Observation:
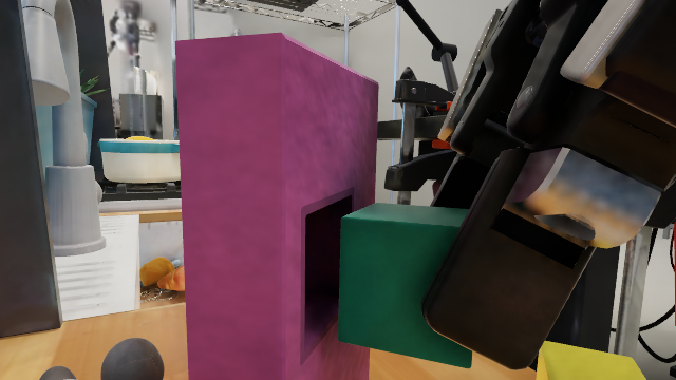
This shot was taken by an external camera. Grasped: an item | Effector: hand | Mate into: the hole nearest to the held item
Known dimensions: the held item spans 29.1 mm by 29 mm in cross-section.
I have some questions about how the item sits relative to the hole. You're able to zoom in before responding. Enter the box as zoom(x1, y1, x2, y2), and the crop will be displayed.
zoom(230, 70, 540, 380)
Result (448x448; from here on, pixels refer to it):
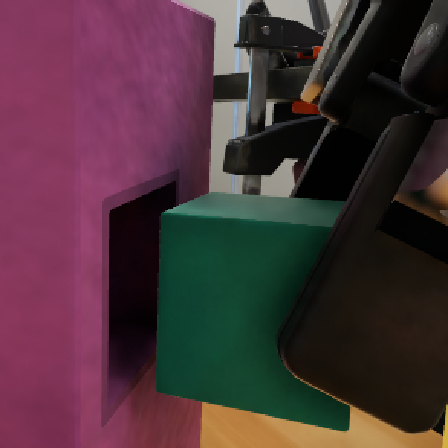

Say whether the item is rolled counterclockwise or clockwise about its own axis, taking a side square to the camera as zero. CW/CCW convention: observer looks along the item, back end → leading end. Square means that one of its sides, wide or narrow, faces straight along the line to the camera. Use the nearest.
counterclockwise

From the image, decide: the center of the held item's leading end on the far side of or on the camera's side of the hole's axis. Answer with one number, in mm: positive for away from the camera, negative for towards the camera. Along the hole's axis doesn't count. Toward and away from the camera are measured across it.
7.2

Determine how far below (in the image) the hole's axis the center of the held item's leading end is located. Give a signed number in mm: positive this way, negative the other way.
-1.0

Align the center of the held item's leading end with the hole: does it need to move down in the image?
yes
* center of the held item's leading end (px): [185, 280]
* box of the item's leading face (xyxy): [154, 191, 209, 393]
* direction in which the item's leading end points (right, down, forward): [-0.93, -0.06, 0.35]
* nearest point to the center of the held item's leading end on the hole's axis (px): [172, 284]
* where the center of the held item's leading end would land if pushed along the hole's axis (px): [160, 276]
